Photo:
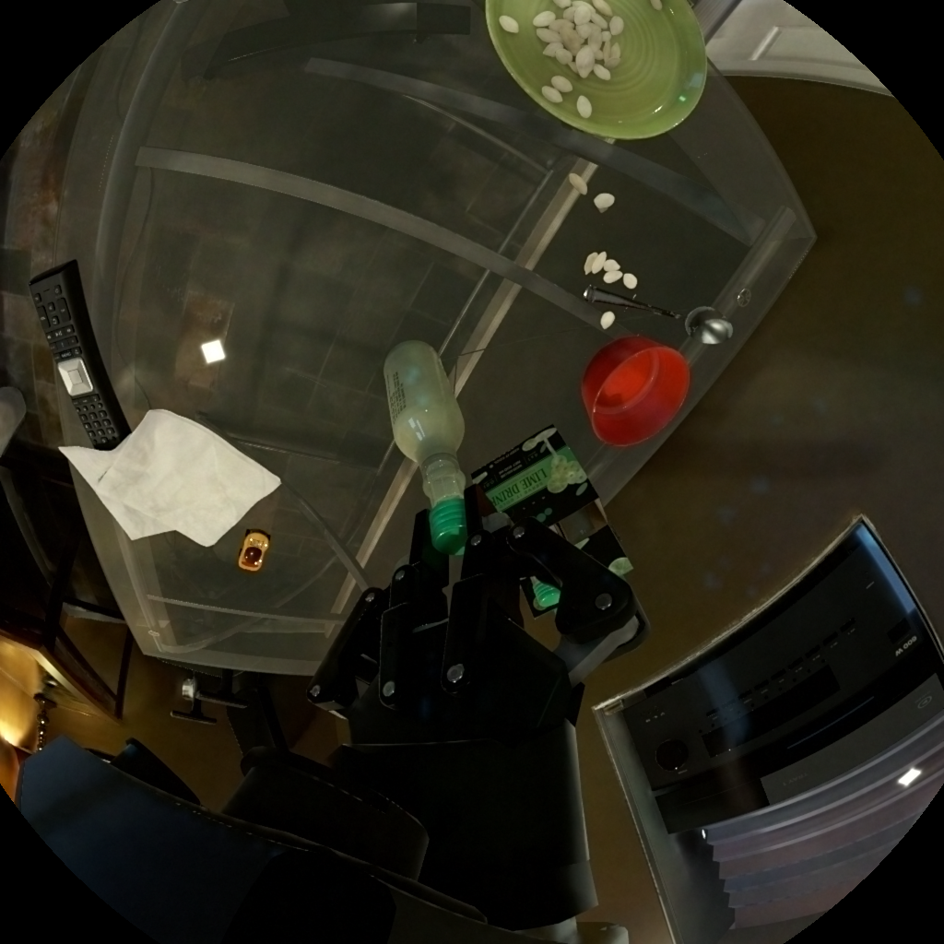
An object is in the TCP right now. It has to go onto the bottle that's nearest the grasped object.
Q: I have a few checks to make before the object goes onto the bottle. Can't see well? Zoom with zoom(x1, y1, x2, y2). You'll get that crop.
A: zoom(390, 450, 510, 570)
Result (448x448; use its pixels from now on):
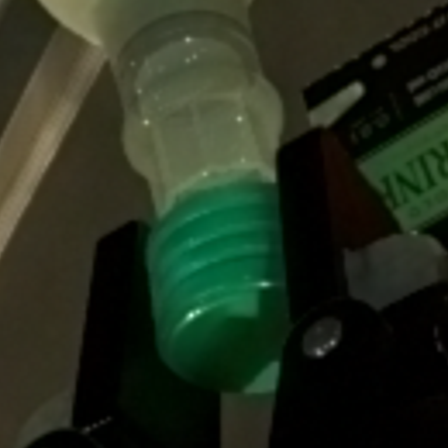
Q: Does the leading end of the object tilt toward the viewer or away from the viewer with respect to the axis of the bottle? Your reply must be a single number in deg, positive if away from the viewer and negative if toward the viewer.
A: -0.1
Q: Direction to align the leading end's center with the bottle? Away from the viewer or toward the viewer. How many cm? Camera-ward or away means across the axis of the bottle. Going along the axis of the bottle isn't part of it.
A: 1.10 cm away
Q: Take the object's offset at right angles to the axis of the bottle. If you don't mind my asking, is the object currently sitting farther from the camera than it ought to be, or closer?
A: closer
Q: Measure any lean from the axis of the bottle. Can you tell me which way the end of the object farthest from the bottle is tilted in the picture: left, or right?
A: Left
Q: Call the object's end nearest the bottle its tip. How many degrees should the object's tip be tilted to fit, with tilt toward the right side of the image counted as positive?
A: -5.6°
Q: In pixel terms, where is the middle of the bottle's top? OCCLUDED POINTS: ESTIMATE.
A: (226, 207)
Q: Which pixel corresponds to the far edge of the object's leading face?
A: (255, 292)
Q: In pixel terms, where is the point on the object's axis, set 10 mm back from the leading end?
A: (250, 298)
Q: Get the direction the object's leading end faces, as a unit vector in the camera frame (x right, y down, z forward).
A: [-0.15, -0.71, 0.68]
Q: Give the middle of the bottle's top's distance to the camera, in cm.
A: 21.5 cm
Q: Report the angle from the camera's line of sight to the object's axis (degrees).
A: 52.5
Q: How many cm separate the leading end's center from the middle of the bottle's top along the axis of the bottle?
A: 1.48 cm
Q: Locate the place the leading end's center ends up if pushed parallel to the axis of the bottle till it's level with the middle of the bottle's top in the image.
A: (218, 158)
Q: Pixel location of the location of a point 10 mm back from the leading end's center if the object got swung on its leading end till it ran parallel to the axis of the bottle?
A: (257, 296)
